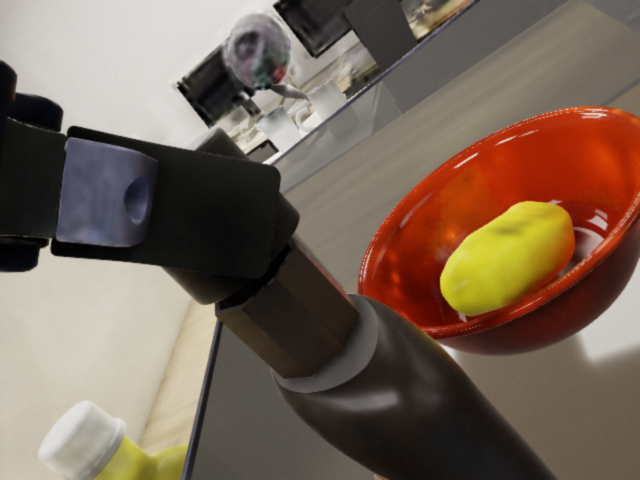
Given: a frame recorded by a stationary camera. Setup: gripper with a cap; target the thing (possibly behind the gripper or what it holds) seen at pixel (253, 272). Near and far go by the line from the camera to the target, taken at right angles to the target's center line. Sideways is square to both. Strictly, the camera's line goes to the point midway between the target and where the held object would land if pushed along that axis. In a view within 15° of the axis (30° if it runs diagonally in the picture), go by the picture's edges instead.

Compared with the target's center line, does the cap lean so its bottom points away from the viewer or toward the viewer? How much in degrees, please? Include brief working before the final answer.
Bottom at (248, 256)
10 mm back along its center line: (219, 224)
If it were straight, that would be at (218, 225)
The difference has a component of 0.2 px away from the viewer
At about 1.04 px/mm, that's 0.2 / 1.04 = 0.2 mm
Its upper end leans asin(0.2 / 10) = 1° that way, so its bottom points toward the viewer
So: 1° toward
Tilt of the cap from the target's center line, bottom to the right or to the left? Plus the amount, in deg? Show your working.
Bottom at (248, 256)
10 mm back along its center line: (219, 224)
If it were straight, that would be at (218, 225)
The difference has a component of 1.2 px to the right
At about 4.54 px/mm, that's 1.2 / 4.54 = 0.3 mm
Its upper end leans asin(0.3 / 10) = 2° that way, so its bottom points to the left
So: 2° left
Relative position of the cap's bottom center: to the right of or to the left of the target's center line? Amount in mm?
1.6 mm right
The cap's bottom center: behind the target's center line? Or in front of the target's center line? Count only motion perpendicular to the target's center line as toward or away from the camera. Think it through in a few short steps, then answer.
Bottom at (248, 256), target at (253, 272)
Gap along the axis ≈ 2.6 mm
Pushed straight on, it lands at (256, 264)
Its miss has a component of 3.8 px away from the viewer
Scale that way ≈ 1.43 px/mm
Offset = 3.8 / 1.43 = 2.7 mm
So: Behind
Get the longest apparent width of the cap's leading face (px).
136
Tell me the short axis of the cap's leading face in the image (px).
37
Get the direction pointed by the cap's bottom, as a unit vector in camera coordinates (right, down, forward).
[0.61, 0.72, 0.34]
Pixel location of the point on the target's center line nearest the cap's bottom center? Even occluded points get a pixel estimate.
(245, 264)
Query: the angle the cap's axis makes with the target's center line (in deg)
2
